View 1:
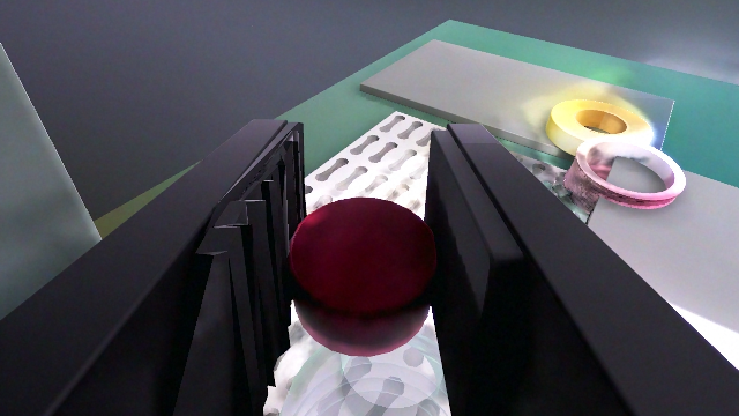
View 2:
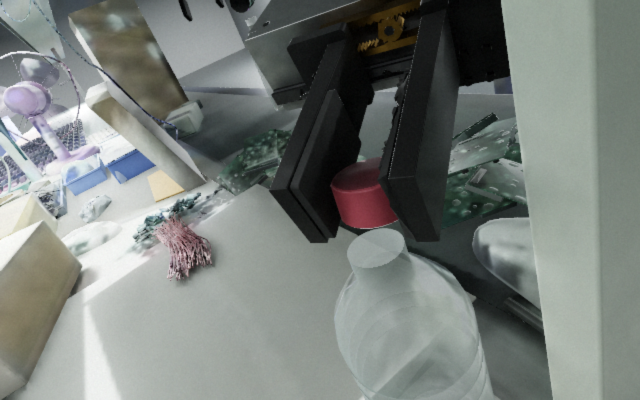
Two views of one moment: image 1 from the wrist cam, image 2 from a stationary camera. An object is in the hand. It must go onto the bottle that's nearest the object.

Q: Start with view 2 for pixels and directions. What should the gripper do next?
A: Tilt the object's back end 3° left and 4° closer to the camera, pivoting on its bottom. Shift the object 5 mm left and 5 mm farther from the camera. Then slide it straight on.
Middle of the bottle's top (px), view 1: (392, 355)
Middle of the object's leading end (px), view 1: (362, 293)
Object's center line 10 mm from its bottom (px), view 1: (363, 261)
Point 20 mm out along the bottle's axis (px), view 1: (399, 297)
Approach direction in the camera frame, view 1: [-0.03, 0.75, 0.66]
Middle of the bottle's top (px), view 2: (375, 246)
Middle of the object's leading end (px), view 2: (377, 209)
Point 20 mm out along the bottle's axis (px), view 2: (359, 203)
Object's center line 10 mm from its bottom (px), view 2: (370, 183)
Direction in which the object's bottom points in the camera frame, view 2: [0.31, 0.86, 0.41]
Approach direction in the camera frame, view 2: [0.34, 0.81, 0.47]
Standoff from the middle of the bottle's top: 18 mm
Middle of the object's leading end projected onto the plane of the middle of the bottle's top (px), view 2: (391, 250)
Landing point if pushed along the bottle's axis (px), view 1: (361, 346)
